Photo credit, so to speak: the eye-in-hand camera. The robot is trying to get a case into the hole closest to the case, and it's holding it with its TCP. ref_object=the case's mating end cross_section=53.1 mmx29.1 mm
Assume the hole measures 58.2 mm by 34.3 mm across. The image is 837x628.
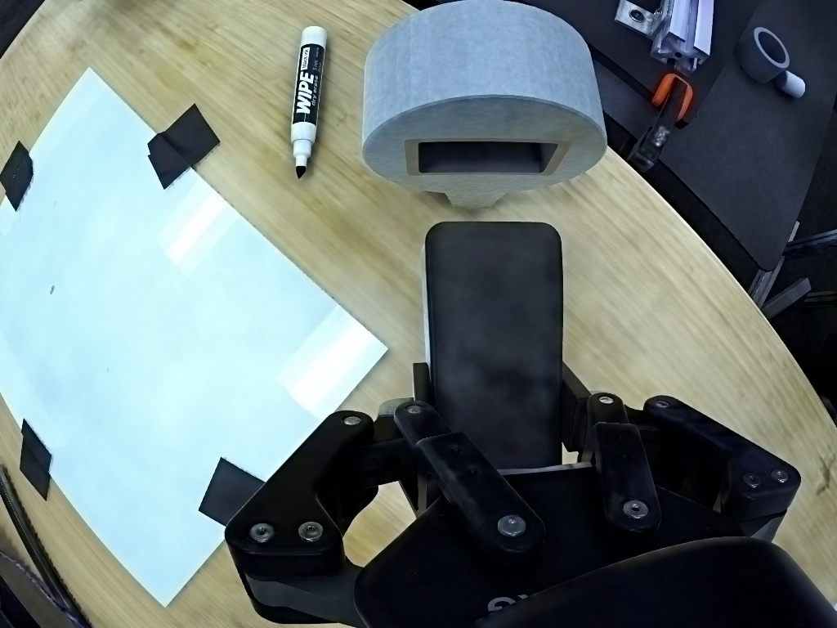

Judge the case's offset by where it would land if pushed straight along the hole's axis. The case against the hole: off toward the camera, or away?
toward the camera
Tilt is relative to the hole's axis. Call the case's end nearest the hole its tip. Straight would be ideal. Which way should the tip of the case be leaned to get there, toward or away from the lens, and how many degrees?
Toward the lens, 2°
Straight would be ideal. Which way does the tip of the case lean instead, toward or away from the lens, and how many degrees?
Away from the lens, 2°
